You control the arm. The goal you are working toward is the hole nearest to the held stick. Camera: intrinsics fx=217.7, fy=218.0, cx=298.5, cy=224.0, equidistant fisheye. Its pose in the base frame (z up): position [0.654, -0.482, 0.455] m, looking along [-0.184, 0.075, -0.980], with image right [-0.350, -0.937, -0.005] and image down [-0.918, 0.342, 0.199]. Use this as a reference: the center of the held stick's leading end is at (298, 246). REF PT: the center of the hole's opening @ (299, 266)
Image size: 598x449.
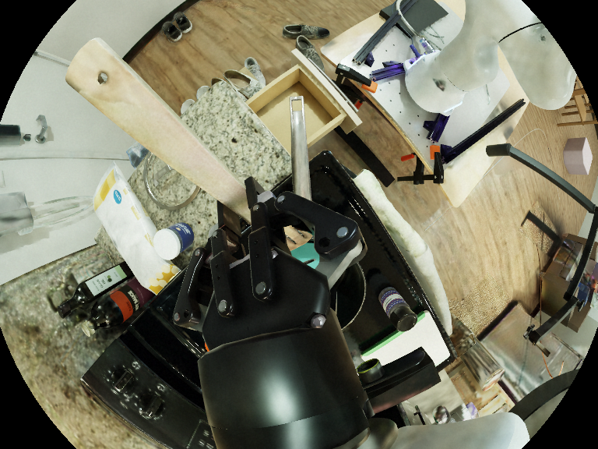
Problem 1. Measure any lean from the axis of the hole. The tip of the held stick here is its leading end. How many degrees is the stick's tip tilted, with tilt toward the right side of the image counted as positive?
13°
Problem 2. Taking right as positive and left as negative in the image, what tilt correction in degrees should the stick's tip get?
-13°
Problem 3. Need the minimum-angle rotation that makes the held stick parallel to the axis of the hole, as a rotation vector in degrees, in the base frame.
[8, -14, -4]
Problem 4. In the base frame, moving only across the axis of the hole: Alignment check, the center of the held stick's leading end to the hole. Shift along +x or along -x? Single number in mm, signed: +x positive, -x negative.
-16
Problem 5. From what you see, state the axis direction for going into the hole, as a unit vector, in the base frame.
[-0.44, 0.00, -0.90]
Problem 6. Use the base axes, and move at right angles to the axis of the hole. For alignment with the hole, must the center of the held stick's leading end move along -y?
no
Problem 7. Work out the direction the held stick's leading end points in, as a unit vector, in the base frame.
[-0.63, -0.16, -0.76]
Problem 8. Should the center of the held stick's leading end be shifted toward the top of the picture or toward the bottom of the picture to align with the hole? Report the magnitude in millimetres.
23 mm down
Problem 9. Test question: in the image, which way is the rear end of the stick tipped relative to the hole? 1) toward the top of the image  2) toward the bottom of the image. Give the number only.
1
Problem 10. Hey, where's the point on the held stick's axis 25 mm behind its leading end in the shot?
(291, 240)
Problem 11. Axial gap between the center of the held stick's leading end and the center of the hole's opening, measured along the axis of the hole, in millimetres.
Can't tell exactly when looking along the axis: roughly 68 to 106 mm. A look from the side would settle it.
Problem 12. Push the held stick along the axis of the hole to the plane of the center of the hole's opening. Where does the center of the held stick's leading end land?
(306, 252)
